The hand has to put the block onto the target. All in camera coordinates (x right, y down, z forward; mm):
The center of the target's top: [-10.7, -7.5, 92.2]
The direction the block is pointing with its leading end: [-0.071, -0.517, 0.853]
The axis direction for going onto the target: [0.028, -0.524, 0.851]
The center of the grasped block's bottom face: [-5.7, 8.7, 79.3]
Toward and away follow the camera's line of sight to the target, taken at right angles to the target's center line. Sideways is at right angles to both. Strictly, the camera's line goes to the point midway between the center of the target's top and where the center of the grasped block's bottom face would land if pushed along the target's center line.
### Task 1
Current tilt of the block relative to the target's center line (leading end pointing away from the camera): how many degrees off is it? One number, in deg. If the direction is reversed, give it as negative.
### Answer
+2
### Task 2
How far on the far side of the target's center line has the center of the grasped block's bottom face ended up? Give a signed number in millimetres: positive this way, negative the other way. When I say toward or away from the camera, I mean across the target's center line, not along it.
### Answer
+5.7
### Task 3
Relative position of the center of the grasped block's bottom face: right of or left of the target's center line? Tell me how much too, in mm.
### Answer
right, 7.0 mm
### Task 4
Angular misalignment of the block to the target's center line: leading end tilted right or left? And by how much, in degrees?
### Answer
left, 5°
